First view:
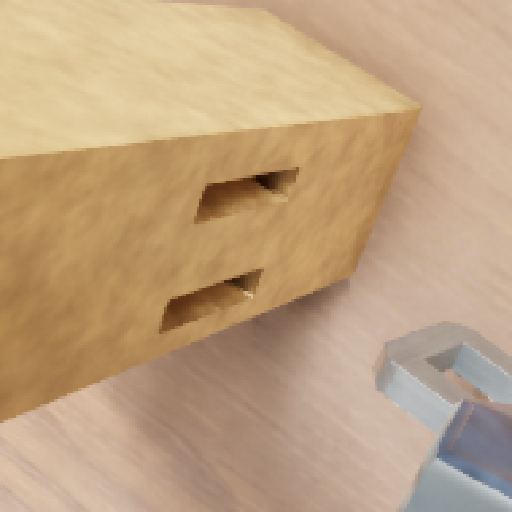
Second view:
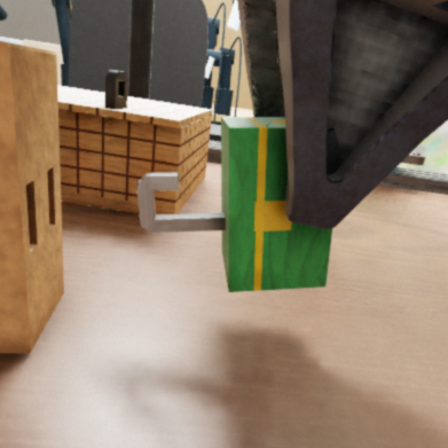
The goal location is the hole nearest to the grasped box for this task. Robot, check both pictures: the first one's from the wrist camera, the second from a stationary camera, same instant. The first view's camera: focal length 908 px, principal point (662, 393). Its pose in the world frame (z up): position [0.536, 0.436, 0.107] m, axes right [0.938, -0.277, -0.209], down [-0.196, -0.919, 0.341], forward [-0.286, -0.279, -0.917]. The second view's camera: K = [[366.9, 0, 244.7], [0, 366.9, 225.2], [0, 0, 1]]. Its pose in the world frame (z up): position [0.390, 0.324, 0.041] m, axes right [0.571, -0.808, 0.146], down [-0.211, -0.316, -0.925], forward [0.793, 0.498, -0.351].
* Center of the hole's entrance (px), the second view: (51, 198)
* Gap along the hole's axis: 29.3 mm
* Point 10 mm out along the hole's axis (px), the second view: (82, 201)
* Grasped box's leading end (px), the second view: (139, 203)
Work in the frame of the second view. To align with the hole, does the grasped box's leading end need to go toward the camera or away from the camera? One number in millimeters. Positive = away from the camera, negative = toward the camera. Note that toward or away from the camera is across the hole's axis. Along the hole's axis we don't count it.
+6.0
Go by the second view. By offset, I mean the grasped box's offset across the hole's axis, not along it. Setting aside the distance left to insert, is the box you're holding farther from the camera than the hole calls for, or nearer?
Nearer
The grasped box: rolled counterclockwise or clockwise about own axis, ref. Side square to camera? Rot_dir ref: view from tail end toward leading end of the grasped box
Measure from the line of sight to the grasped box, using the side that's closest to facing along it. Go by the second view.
Counterclockwise
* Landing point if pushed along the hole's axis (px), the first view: (225, 230)
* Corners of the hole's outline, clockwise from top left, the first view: (205, 185), (300, 166), (288, 201), (192, 224)
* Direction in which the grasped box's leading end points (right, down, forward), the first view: [-0.81, -0.58, 0.11]
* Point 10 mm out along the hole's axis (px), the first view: (313, 232)
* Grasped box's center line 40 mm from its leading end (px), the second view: (255, 200)
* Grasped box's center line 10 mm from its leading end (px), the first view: (467, 386)
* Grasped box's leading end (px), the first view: (409, 343)
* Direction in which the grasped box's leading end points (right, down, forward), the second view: [-0.99, 0.03, -0.13]
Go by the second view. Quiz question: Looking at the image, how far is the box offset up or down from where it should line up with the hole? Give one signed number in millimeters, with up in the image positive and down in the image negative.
+1.0 mm
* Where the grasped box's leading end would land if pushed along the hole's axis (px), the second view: (45, 195)
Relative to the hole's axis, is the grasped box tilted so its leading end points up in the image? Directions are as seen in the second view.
No
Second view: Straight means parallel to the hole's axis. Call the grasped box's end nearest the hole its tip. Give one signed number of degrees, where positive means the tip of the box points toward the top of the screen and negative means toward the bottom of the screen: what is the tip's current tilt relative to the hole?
-7
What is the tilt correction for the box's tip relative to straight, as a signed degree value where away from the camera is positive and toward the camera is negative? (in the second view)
-4°
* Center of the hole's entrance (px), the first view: (250, 193)
